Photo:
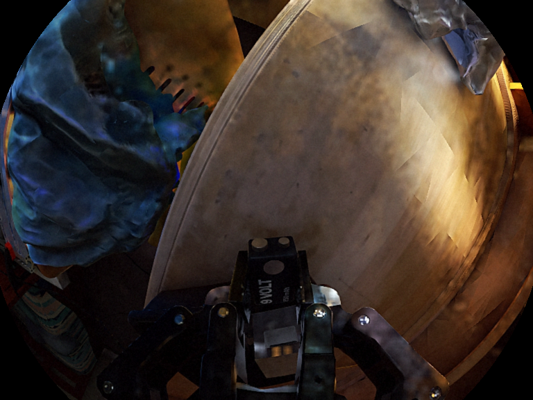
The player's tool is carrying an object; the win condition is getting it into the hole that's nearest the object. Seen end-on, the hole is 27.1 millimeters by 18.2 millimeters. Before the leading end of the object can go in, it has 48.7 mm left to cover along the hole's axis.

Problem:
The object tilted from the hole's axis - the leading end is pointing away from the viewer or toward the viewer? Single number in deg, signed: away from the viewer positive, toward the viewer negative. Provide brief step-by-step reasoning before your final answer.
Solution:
Leading end at (273, 294)
30 mm back along its center line: (272, 265)
If it were straight, that would be at (265, 261)
The difference has a component of 4.8 px toward the viewer
At about 1.01 px/mm, that's 4.8 / 1.01 = 4.8 mm
Its tail end leans asin(4.8 / 30) = 9° that way, so its leading end points away from the viewer
Answer: +9

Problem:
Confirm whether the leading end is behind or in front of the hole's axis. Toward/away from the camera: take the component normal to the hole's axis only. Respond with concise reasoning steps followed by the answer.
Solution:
Leading end at (273, 294), hole at (280, 336)
Gap along the axis ≈ 48.7 mm
Pushed straight in, it lands at (282, 330)
Its miss has a component of 5.8 px away from the viewer
Scale that way ≈ 0.95 px/mm
Offset = 5.8 / 0.95 = 6.1 mm
Answer: Behind

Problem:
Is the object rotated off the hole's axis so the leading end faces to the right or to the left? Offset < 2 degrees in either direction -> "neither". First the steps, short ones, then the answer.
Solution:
Leading end at (273, 294)
30 mm back along its center line: (272, 265)
If it were straight, that would be at (265, 261)
The difference has a component of 5.8 px to the right
At about 1.7 px/mm, that's 5.8 / 1.7 = 3.4 mm
Its tail end leans asin(3.4 / 30) = 7° that way, so its leading end points to the left
Answer: Left

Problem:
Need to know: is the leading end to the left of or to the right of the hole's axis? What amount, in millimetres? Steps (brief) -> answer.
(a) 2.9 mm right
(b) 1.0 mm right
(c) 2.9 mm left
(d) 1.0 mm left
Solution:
Leading end at (273, 294), hole at (280, 336)
Gap along the axis ≈ 48.7 mm
Pushed straight in, it lands at (282, 330)
Its miss has a component of 3.5 px to the right
Scale that way ≈ 1.2 px/mm
Offset = 3.5 / 1.2 = 2.9 mm
Answer: a

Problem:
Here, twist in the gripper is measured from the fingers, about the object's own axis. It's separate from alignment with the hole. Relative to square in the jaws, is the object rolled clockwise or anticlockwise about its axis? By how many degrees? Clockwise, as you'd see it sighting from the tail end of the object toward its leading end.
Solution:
Anticlockwise, 7 degrees

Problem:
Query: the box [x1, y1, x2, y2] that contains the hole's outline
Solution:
[263, 325, 298, 348]

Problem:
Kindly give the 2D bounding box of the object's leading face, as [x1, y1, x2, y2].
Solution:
[254, 283, 294, 305]

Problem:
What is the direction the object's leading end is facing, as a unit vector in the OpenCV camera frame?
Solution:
[0.04, 0.89, 0.45]

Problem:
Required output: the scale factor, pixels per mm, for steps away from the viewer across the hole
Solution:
1.0

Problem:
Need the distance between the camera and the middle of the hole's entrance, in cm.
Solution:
17.2 cm
